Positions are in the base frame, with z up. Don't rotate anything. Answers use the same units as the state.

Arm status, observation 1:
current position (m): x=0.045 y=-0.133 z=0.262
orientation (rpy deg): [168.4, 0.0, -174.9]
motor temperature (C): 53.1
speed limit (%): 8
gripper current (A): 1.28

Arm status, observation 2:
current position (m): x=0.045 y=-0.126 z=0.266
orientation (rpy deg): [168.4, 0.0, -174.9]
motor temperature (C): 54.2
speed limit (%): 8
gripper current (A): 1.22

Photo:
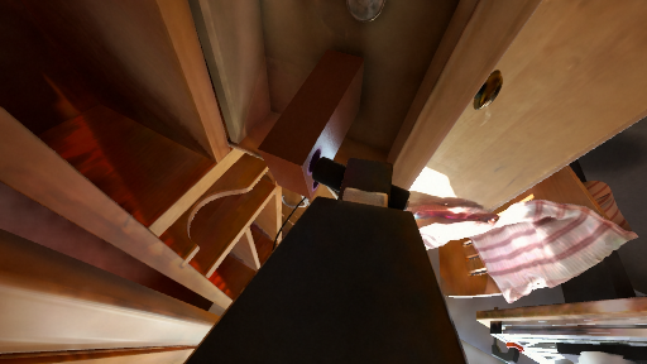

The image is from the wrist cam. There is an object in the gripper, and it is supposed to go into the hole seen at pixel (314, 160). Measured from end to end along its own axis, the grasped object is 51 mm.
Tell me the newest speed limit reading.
8%
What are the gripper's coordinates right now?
x=0.045 y=-0.126 z=0.266
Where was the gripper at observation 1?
x=0.045 y=-0.133 z=0.262
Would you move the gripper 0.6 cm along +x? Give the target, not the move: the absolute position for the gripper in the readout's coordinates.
x=0.051 y=-0.126 z=0.266
